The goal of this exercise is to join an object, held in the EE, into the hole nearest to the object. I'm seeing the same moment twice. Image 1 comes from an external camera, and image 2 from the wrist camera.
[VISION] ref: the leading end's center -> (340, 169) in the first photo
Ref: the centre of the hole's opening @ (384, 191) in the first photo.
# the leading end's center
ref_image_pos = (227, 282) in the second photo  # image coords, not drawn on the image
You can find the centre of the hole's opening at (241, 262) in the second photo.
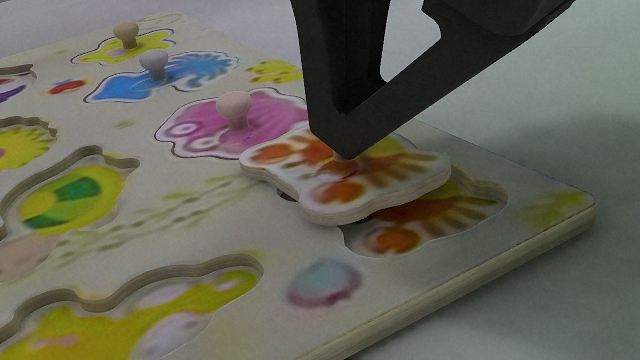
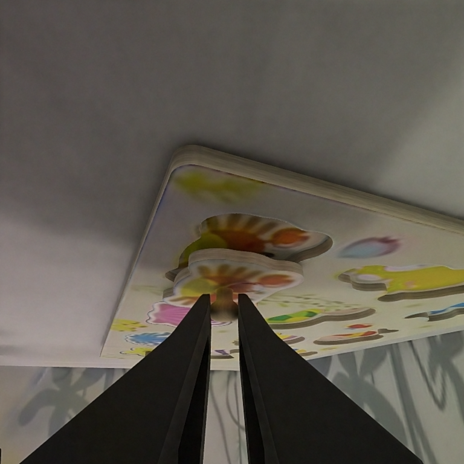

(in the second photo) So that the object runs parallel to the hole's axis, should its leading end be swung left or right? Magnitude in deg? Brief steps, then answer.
Leading end at (227, 282)
10 mm back along its center line: (227, 307)
If it were straight, that would be at (227, 307)
The difference has a component of 0.3 px left
At about 2.59 px/mm, that's 0.3 / 2.59 = 0.1 mm
Its tail end leans asin(0.1 / 10) = 1° that way, so its leading end points right
Final answer: 1 deg left

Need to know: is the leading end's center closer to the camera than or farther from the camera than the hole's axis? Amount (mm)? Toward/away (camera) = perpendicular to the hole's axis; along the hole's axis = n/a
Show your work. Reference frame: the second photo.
The second photo: leading end at (227, 282), hole at (241, 262)
The first photo: leading end at (340, 169), hole at (384, 191)
Let g be the gap along the axis, d the offset away from the second photo's camera, and s the offset to the right in the second photo
s ≈ -5.4 mm
In the second photo it looks 7.8 mm out along the axis: 0.92 g + 0.4 d + 0.01 s = 7.8
In the first photo it looks -11.6 mm across the axis (right is positive): -0.82 d - 0.57 s = -11.6
Solving: g = 0.8 mm, d = 17.9 mm
Final answer: 17.9 mm farther
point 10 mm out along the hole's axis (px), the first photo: (380, 157)
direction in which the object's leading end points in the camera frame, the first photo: [0.15, 0.89, 0.43]
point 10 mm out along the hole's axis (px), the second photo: (242, 290)
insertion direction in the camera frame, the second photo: [-0.01, -0.87, 0.49]
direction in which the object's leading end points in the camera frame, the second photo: [0.00, -0.87, 0.49]
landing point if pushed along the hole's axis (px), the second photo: (227, 280)
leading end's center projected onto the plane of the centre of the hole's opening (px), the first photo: (340, 172)

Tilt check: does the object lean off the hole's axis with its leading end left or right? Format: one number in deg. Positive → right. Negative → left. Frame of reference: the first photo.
0
